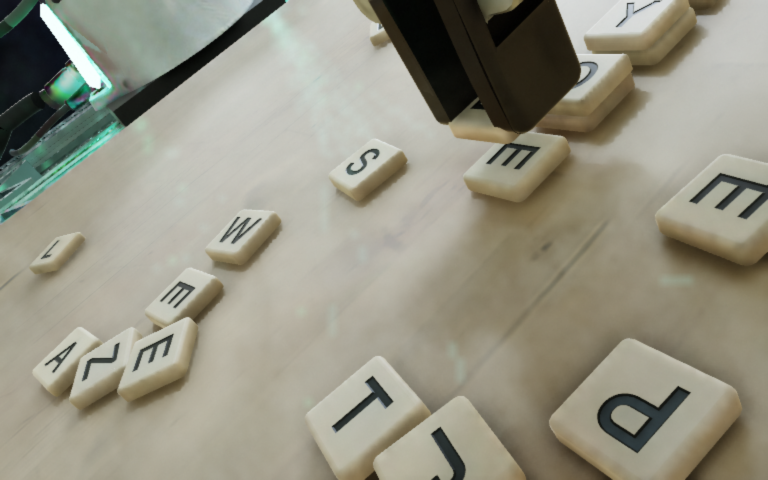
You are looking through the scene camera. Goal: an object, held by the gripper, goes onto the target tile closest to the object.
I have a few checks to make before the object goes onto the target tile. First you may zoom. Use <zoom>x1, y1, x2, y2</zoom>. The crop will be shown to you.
<zoom>380, 30, 580, 230</zoom>
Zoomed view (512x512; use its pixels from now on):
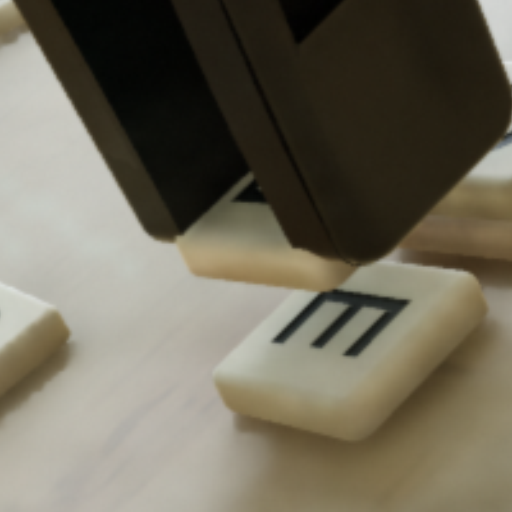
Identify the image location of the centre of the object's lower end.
(325, 218)
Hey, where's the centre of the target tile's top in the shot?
(336, 323)
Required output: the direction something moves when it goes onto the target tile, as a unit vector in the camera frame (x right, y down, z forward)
[0.48, 0.71, 0.52]
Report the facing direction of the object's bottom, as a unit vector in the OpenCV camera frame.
[0.48, 0.72, 0.51]
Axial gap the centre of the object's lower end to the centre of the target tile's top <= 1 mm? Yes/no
no
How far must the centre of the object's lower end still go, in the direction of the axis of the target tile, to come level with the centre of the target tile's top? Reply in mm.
10.2 mm
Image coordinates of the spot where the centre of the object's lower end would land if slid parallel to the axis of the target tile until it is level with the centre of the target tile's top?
(369, 309)
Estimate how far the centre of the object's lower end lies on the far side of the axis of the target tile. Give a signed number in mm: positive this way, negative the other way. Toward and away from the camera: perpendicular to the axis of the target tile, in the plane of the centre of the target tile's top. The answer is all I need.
-0.4
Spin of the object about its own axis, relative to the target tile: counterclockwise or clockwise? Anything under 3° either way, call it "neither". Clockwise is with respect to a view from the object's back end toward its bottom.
neither
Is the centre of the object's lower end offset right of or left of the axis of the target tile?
right
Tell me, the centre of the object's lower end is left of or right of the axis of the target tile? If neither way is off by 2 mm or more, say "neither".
right
